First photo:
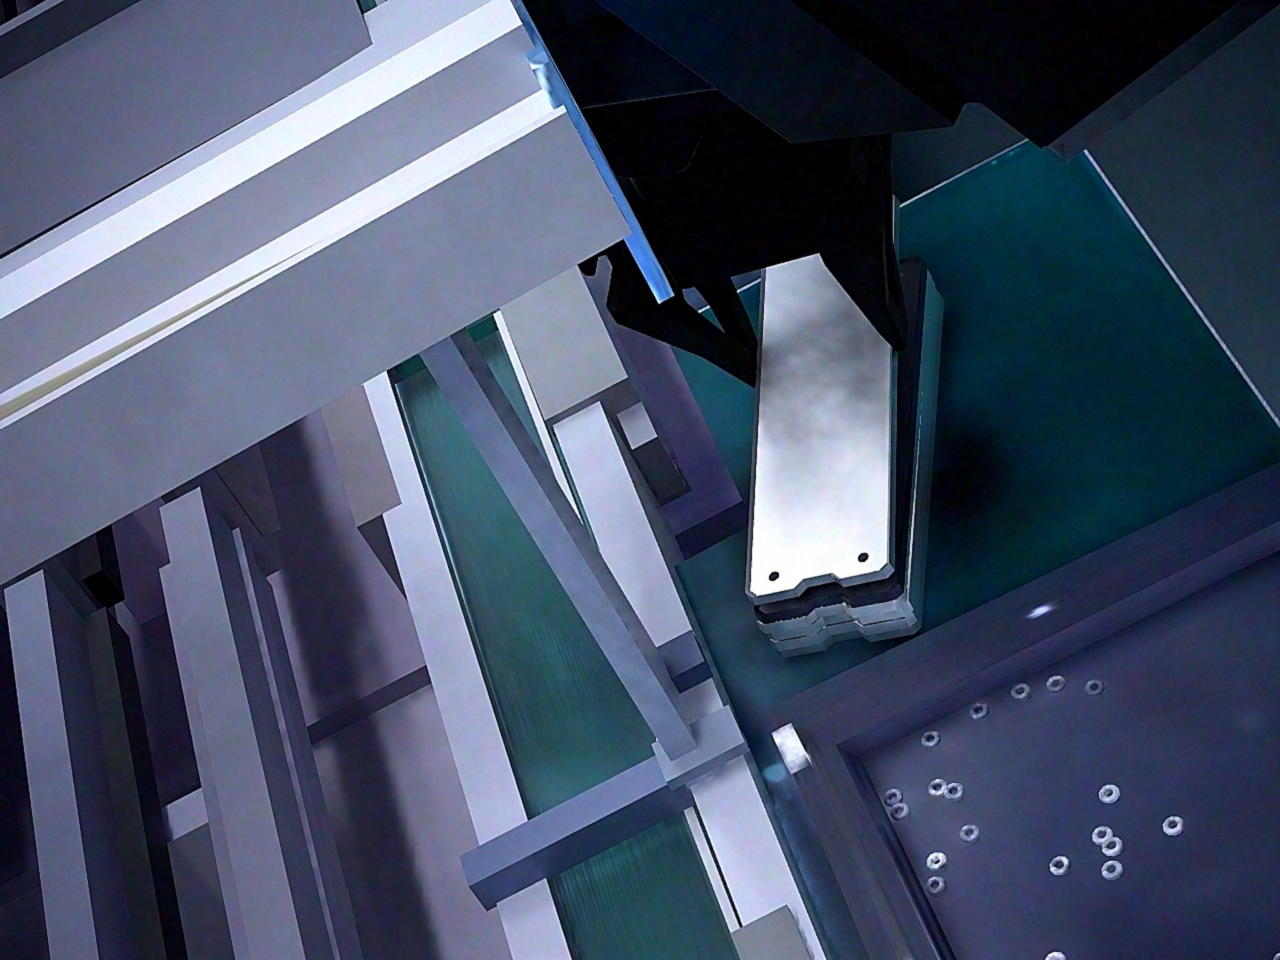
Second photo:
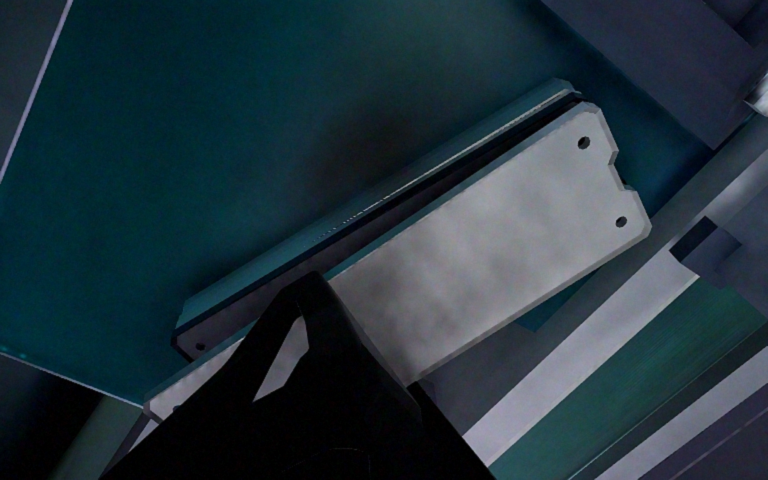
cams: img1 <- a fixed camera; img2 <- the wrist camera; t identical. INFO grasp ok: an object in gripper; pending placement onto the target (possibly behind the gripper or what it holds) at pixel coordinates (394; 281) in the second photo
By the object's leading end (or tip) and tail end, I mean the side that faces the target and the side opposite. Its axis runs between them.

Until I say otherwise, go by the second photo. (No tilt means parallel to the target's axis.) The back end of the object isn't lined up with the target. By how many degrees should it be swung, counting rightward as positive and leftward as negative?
-8.0°
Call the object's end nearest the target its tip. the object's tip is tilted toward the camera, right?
no
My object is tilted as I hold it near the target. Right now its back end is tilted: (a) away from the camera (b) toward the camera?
b
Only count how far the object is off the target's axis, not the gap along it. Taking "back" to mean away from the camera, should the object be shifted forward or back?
back
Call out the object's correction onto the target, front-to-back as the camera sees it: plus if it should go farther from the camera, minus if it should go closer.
+1 mm
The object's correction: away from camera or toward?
Away from the camera.
